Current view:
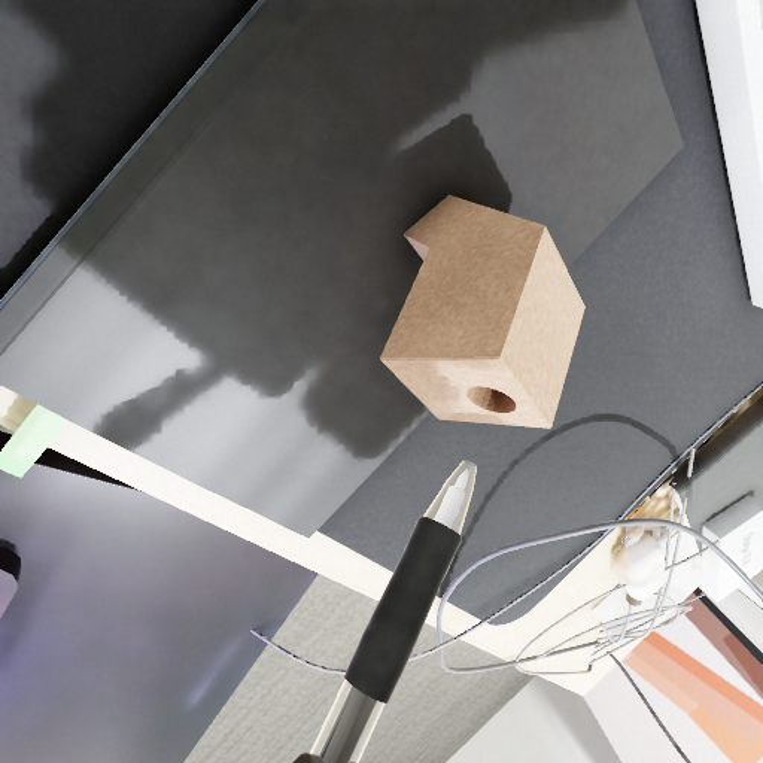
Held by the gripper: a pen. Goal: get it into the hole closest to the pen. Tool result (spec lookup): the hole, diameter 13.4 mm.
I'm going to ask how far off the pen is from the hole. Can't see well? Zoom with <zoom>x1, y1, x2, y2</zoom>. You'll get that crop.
<zoom>320, 380, 620, 680</zoom>
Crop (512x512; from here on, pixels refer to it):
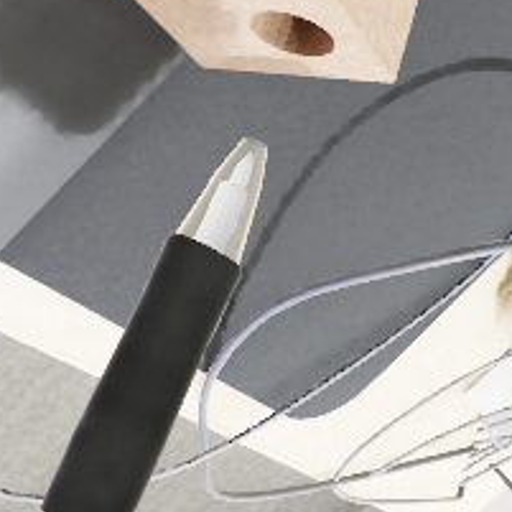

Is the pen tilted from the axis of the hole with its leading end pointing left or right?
right

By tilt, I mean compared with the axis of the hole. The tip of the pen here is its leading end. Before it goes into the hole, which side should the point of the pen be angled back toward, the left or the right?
It should be angled back toward the left.

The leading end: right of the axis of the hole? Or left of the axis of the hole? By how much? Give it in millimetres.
right, 0.2 mm

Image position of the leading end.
(256, 142)

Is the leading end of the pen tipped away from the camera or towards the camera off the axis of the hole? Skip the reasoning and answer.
towards

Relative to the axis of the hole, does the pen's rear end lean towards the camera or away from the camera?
away

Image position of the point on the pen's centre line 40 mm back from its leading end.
(132, 411)

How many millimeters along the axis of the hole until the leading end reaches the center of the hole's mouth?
18.3 mm

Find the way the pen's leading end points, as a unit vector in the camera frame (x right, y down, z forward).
[0.46, -0.83, 0.31]

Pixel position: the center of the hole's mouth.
(291, 34)

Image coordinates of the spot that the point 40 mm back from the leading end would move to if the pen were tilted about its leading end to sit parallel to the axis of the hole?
(160, 426)

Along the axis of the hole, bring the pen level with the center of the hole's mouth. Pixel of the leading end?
(292, 34)

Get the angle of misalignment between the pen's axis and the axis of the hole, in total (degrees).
6.9°
